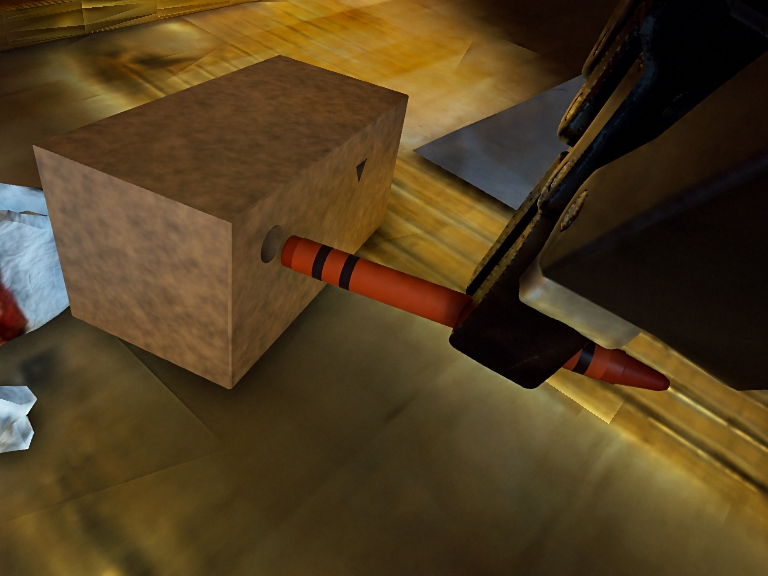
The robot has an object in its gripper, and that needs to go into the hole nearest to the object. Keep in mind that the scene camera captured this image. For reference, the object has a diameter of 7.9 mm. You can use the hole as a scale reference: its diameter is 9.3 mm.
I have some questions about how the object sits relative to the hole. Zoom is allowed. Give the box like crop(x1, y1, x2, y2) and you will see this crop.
crop(220, 170, 390, 340)
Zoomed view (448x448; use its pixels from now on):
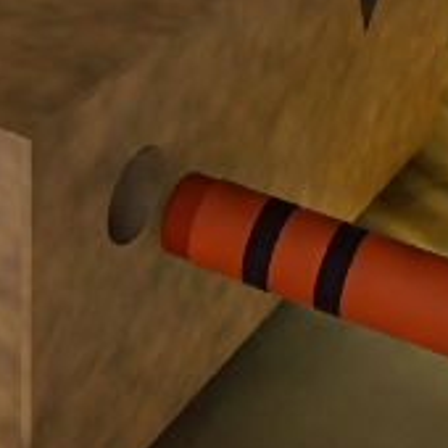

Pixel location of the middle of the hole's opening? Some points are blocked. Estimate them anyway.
(137, 195)

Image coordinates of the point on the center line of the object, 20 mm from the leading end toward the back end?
(392, 287)

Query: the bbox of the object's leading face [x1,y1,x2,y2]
[156, 169, 196, 252]

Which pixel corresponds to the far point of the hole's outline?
(157, 203)

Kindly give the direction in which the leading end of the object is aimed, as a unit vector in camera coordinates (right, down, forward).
[-0.93, -0.33, 0.14]

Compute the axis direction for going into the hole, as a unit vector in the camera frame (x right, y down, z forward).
[-0.91, -0.36, 0.21]

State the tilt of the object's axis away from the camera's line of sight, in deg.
71 degrees

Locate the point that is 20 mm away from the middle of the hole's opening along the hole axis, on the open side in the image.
(343, 277)

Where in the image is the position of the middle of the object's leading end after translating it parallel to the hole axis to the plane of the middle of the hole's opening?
(135, 194)

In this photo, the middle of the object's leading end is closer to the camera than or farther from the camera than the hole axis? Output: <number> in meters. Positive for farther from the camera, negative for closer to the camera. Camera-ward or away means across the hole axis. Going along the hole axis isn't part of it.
-0.0003

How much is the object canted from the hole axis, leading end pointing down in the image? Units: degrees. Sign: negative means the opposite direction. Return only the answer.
2
